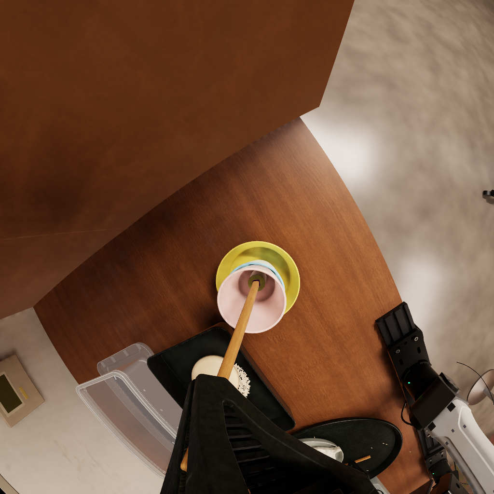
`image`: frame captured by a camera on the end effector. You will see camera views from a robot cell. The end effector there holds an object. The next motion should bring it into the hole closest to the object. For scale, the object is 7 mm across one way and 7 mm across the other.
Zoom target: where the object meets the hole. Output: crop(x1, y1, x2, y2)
crop(200, 230, 300, 330)
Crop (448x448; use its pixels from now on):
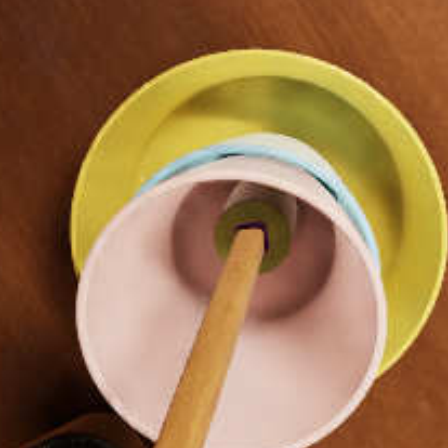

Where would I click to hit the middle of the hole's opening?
(252, 238)

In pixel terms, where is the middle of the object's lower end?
(250, 241)

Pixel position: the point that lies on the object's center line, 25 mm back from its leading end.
(241, 267)

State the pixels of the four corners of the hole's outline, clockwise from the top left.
(235, 225), (265, 222), (269, 251), (239, 254)

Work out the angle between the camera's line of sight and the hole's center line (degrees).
15.5

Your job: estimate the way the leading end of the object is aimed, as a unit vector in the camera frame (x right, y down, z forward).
[0.12, -0.11, 0.99]

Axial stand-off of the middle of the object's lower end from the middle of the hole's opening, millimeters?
20.3 mm

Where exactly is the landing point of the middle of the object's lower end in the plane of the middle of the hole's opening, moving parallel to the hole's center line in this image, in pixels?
(257, 222)

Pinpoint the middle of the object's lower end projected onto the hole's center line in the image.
(245, 257)

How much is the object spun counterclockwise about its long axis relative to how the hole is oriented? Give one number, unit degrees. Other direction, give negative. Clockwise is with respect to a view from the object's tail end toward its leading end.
-5.1

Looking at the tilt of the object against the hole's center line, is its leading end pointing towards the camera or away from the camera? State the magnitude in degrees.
0.0°

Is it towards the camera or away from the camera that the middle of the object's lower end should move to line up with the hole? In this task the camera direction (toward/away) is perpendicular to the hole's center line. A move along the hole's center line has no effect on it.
away

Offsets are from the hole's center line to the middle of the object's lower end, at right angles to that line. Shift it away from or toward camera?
Away
